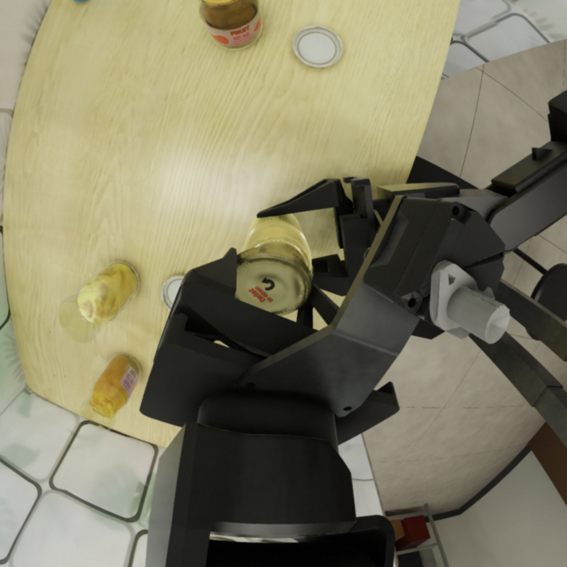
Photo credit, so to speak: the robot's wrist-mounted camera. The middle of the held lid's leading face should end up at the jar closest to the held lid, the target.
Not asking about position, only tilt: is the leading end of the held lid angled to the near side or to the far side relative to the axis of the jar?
near side

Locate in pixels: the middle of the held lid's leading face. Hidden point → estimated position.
(268, 281)

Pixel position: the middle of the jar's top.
(275, 274)

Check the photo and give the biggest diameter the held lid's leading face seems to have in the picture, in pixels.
86

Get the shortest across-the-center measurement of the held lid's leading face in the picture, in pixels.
64

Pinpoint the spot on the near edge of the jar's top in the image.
(276, 238)

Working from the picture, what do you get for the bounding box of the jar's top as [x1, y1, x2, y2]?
[239, 239, 312, 307]

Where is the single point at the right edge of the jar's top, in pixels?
(312, 275)

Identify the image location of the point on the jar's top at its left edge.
(239, 273)

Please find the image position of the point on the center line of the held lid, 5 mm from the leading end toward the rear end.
(267, 286)

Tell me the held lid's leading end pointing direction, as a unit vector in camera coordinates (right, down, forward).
[0.01, -0.68, 0.74]

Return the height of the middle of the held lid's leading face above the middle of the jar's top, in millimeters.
12

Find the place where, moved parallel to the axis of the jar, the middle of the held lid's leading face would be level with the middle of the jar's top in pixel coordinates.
(268, 274)

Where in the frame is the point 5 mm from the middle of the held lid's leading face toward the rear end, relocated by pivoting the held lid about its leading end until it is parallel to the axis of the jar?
(267, 284)
